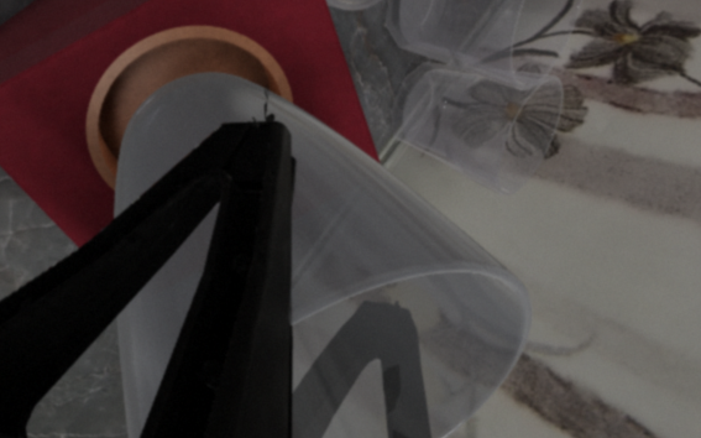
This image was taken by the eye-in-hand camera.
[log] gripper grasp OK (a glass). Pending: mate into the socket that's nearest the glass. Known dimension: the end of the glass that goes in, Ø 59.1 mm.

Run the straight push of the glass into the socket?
Not yet. Swing the glass's tail end 4 deg left and 4 deg toward the camera, pivoting on its leading end. Then push it straight in.
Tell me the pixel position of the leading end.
[200, 144]
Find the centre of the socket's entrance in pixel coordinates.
[195, 130]
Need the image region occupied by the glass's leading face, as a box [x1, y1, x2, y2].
[121, 70, 273, 207]
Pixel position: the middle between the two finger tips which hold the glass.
[327, 240]
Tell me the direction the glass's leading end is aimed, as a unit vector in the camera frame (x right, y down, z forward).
[-0.34, -0.56, 0.76]
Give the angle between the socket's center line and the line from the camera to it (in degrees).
29 deg
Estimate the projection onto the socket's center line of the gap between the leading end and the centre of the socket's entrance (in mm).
8.8 mm
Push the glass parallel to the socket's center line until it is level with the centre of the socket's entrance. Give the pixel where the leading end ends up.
[195, 132]
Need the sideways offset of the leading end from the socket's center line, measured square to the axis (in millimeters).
0.8 mm
